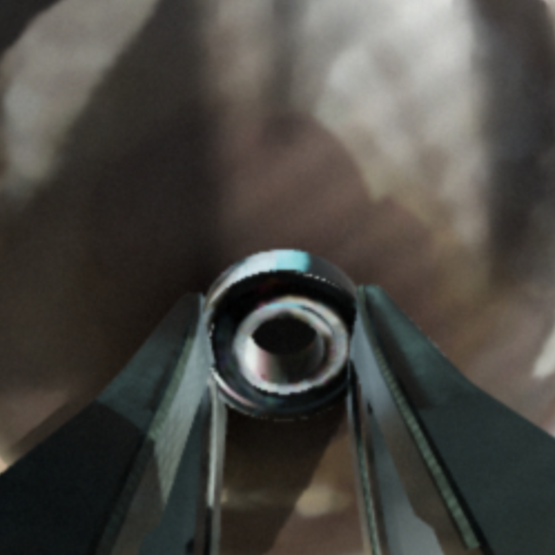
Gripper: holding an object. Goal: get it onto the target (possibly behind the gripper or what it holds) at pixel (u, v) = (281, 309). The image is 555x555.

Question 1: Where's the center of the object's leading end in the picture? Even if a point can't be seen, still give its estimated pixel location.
[283, 325]

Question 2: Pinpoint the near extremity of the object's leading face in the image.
[276, 248]

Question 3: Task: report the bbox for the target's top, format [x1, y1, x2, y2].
[68, 89, 488, 481]

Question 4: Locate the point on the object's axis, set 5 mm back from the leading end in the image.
[283, 339]

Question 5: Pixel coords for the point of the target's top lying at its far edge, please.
[295, 482]

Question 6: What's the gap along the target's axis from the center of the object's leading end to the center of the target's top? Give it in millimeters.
4 mm

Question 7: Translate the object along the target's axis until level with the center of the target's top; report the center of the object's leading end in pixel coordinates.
[282, 317]

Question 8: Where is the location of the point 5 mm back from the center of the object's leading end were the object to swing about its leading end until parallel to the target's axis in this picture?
[284, 337]

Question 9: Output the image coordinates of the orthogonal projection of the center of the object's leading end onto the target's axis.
[281, 317]

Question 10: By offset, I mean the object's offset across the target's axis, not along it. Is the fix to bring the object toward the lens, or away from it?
Toward the lens, 1 mm.

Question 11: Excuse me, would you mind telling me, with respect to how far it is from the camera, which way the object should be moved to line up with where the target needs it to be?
Nearer the camera

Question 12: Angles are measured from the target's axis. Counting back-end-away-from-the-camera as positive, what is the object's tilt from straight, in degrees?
4.8 degrees

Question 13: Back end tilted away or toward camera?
away
